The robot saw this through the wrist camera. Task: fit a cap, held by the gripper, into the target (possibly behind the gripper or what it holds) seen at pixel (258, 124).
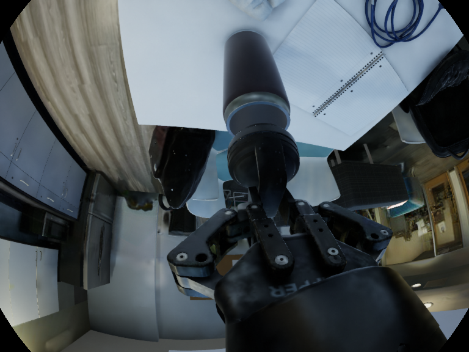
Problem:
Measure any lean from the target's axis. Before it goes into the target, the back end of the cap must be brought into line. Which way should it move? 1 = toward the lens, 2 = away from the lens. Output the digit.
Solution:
2
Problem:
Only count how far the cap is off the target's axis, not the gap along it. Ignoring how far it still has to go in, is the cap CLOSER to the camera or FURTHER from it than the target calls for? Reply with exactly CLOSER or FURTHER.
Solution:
FURTHER
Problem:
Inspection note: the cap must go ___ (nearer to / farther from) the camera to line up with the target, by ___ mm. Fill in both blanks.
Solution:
Nearer to, 5.5 mm
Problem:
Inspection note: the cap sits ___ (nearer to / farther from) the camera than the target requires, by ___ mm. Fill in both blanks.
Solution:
Farther from, 5.5 mm
